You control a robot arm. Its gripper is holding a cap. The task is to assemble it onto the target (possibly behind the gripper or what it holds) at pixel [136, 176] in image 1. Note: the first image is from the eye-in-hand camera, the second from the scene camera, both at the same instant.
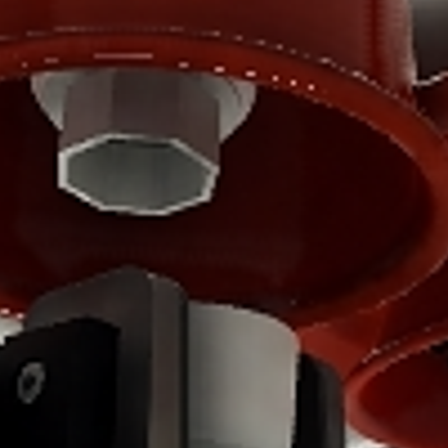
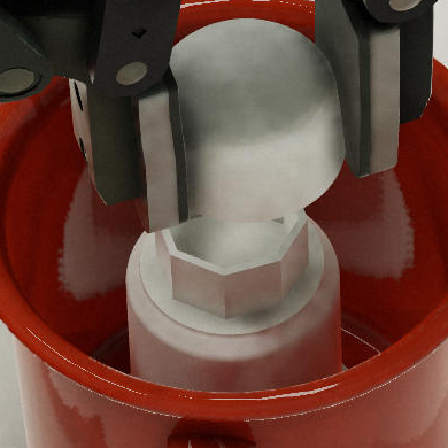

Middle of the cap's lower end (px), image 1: (180, 345)
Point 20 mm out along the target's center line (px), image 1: (127, 294)
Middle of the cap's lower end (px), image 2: (247, 145)
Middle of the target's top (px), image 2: (231, 214)
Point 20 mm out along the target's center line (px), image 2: (228, 138)
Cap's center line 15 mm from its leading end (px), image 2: (243, 85)
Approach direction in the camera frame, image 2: [0.05, 0.63, 0.78]
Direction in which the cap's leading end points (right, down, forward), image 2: [0.06, 0.62, 0.79]
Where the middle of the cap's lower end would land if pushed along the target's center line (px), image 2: (251, 260)
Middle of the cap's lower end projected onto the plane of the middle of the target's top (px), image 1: (188, 156)
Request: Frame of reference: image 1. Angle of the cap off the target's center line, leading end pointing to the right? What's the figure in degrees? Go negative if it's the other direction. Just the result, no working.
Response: -1
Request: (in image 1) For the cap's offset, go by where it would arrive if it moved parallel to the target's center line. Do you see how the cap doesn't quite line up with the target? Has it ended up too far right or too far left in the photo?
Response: It's ended up too far right.
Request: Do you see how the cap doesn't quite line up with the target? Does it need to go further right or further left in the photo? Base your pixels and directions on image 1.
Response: It needs to go further left.
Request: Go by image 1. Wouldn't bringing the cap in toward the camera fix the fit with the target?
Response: No
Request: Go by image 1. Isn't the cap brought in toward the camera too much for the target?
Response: Yes
